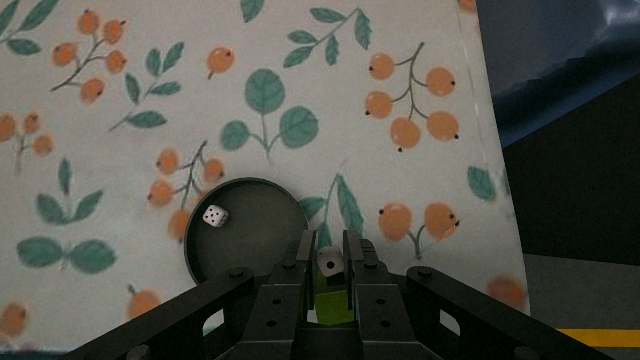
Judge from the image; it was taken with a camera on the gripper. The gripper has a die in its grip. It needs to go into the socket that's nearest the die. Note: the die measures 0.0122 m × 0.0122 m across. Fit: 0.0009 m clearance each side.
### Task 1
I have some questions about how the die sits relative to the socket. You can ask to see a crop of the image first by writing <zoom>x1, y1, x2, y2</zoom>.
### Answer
<zoom>290, 220, 390, 320</zoom>
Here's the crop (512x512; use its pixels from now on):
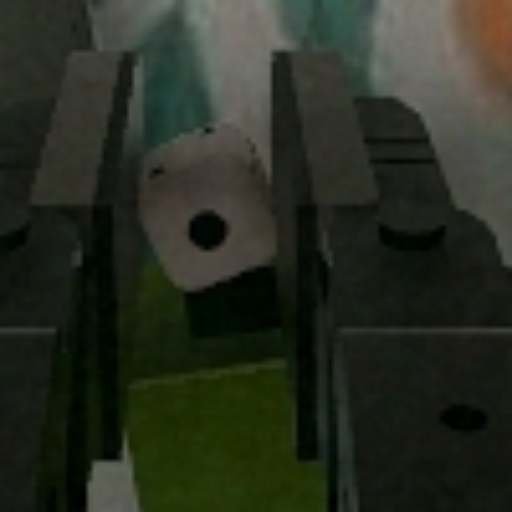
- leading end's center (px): [233, 257]
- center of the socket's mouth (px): [252, 298]
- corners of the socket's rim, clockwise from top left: [184, 277], [315, 258], [326, 321], [183, 342]
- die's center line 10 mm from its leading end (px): [191, 170]
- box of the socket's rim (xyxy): [183, 258, 326, 342]
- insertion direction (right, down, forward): [0.17, 0.98, 0.13]
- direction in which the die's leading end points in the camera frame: [0.41, 0.90, 0.13]
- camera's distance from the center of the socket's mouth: 16.7 cm
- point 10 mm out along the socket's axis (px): [236, 205]
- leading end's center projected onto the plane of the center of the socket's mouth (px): [242, 309]
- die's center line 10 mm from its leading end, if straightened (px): [216, 162]
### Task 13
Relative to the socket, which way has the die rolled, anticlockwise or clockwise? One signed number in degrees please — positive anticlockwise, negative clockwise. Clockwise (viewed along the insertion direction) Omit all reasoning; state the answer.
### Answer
-1
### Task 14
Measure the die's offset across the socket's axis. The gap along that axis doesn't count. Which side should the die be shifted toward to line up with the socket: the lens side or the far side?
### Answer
the far side
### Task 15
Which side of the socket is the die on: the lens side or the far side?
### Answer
the lens side
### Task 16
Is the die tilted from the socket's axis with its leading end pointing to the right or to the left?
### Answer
right
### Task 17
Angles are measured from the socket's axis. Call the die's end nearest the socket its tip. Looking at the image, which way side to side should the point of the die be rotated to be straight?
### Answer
Left
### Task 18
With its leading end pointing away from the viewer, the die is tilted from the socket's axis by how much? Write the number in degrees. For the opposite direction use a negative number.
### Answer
0
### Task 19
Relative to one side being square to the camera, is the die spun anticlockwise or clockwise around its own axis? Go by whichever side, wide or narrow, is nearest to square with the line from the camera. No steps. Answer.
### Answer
clockwise
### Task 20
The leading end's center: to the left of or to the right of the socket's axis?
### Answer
left
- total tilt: 15°
